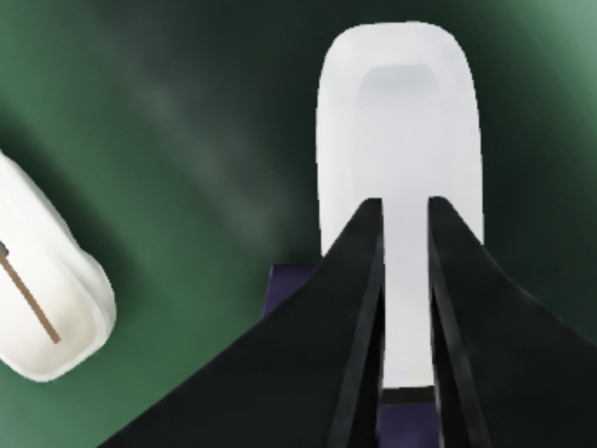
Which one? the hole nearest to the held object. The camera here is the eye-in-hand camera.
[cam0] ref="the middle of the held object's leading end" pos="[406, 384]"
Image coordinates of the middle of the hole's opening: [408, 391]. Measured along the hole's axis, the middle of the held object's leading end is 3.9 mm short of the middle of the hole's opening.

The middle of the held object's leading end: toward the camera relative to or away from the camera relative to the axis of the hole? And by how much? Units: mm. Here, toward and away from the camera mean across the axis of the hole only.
toward, 3.0 mm
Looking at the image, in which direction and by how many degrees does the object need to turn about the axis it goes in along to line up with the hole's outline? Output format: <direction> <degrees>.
counterclockwise 5
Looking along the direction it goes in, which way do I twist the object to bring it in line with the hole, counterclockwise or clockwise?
Twist it 5° counterclockwise.
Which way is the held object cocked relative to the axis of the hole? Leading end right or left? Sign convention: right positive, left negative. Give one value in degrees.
1
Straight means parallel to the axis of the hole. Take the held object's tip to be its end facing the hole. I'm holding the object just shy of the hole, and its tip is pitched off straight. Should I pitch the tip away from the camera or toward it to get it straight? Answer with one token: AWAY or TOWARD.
AWAY
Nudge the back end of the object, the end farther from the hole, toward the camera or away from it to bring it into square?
Toward the camera
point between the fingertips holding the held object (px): [405, 224]
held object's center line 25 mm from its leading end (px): [402, 267]
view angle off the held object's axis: 60 degrees
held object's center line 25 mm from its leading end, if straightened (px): [404, 271]
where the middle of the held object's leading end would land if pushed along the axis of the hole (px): [406, 400]
